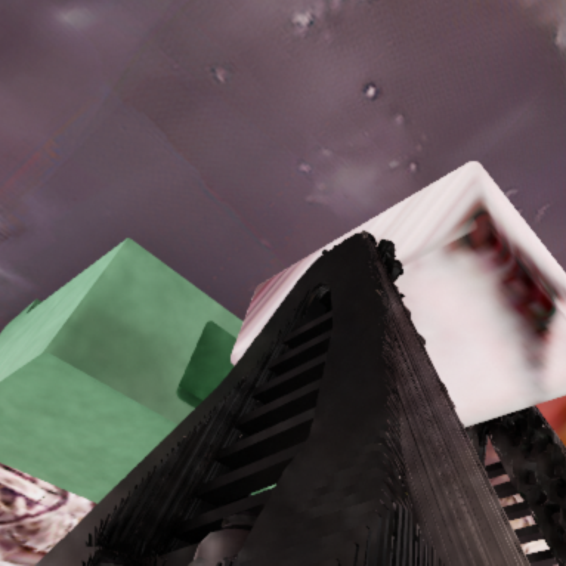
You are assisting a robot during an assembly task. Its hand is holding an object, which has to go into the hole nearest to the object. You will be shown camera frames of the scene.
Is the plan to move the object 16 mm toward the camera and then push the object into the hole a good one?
No. That move goes the wrong way. Tilt the object's rear end 3° away from the camera, pivoting on its leading end. Shift the object 16 mm away from the camera. Then push it straight in.
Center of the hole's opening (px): [262, 399]
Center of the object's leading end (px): [317, 373]
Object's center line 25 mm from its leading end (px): [389, 341]
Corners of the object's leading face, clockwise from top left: [254, 284], [383, 381], [376, 458], [224, 363]
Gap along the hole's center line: 37 mm
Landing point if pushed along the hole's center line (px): [225, 416]
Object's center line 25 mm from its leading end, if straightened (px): [391, 339]
